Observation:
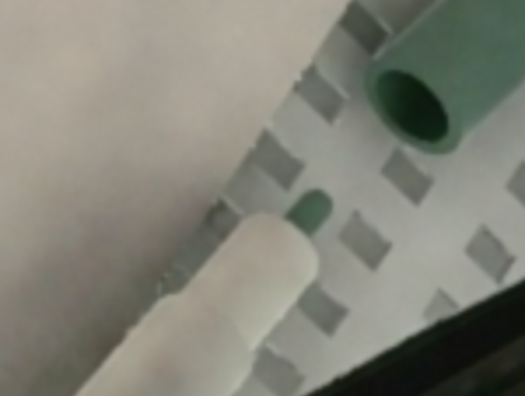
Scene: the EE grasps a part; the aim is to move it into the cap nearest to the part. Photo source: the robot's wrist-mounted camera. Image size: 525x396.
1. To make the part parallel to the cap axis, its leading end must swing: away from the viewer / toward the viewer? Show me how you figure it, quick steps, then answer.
Leading end at (323,196)
20 mm back along its center line: (220,316)
If it were straight, that would be at (201,310)
The difference has a component of 7.9 px toward the viewer
At about 3.88 px/mm, that's 7.9 / 3.88 = 2.0 mm
Its tail end leans asin(2.0 / 20) = 6° that way, so its leading end points away from the viewer
So: toward
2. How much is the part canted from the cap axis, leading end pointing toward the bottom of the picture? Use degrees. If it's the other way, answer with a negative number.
-5
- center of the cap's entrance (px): (412,106)
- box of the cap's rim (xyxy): [376, 69, 448, 142]
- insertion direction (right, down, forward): [0.72, -0.64, 0.27]
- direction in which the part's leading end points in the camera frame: [0.64, -0.68, 0.37]
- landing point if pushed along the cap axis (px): (420,105)
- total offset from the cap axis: 1.5 mm
